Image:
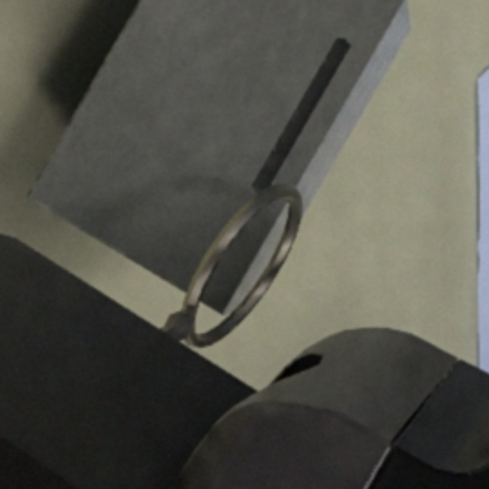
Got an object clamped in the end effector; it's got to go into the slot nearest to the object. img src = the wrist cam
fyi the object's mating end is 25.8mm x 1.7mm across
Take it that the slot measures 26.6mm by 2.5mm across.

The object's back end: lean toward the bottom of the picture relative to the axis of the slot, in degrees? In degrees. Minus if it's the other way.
13.8
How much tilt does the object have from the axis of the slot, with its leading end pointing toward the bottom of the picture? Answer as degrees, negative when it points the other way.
-13.8
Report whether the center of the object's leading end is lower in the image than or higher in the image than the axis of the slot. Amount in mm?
Lower, 19 mm
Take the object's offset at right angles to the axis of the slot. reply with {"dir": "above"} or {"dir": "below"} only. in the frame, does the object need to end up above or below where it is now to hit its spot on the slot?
{"dir": "above"}
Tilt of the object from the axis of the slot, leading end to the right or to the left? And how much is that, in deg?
Right, 20.7 degrees
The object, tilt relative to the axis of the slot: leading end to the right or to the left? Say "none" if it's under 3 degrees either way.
Right
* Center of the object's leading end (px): (288, 243)
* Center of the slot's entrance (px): (301, 115)
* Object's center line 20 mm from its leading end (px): (216, 279)
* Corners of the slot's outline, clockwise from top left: (338, 34), (352, 42), (263, 197), (249, 188)
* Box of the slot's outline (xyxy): [249, 34, 352, 197]
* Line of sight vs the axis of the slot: 9.6 degrees
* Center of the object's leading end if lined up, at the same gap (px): (298, 113)
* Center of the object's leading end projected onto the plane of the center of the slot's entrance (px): (290, 244)
